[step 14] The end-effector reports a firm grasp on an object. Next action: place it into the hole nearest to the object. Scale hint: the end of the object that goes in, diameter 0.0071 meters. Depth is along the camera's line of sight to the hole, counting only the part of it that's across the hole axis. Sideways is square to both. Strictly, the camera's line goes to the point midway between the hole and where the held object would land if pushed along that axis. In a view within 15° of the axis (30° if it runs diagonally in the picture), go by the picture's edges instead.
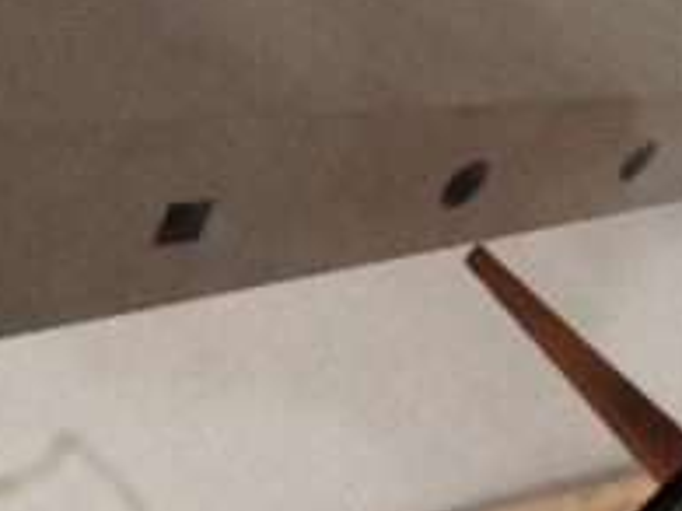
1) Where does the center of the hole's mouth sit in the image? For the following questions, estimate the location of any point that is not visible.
(465, 184)
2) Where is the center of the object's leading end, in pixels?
(470, 251)
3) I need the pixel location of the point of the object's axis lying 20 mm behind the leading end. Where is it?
(577, 361)
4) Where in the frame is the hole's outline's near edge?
(455, 174)
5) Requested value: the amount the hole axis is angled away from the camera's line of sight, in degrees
64
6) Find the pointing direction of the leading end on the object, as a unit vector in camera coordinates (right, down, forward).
[-0.68, -0.70, 0.22]
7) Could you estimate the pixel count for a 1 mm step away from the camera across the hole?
3.2
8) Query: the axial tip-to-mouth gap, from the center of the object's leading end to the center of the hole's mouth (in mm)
9.6
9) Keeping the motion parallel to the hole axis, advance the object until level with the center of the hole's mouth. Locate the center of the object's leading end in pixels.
(425, 202)
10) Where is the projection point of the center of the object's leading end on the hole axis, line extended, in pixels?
(510, 231)
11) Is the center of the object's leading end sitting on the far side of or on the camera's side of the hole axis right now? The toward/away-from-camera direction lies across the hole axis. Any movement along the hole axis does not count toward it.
camera's side
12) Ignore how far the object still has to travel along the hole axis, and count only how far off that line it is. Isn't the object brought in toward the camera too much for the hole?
Yes
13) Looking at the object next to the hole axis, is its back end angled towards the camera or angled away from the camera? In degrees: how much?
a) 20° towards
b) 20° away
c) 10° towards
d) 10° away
d
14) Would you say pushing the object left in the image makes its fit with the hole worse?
Yes
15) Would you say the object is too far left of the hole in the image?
Yes
